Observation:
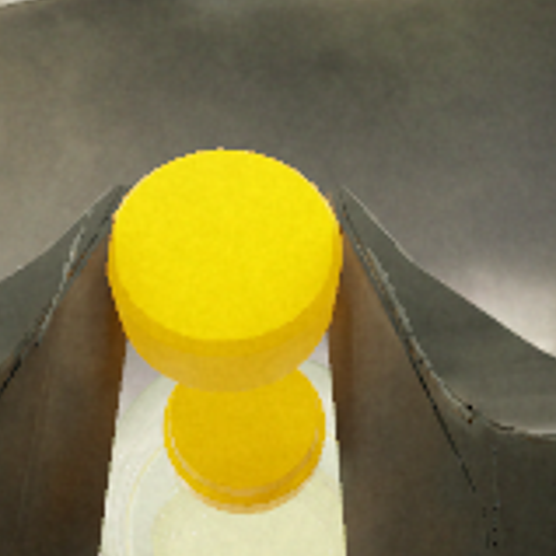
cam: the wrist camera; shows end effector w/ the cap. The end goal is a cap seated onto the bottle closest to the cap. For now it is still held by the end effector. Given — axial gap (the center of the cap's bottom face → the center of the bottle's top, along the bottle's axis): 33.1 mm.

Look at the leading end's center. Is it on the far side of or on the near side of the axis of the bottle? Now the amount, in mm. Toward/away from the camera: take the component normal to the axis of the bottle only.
far side, 9.8 mm
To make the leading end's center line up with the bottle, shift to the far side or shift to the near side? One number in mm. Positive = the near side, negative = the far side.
+9.8
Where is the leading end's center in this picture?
(225, 292)
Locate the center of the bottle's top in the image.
(243, 415)
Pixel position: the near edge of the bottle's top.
(248, 488)
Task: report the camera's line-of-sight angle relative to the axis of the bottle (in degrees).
17°
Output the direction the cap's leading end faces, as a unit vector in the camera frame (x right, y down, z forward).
[0.02, 0.57, 0.82]
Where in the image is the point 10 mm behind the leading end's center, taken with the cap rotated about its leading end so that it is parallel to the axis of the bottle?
(223, 262)
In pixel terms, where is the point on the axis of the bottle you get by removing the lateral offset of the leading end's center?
(240, 351)
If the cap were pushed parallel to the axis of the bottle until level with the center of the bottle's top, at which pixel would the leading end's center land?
(231, 365)
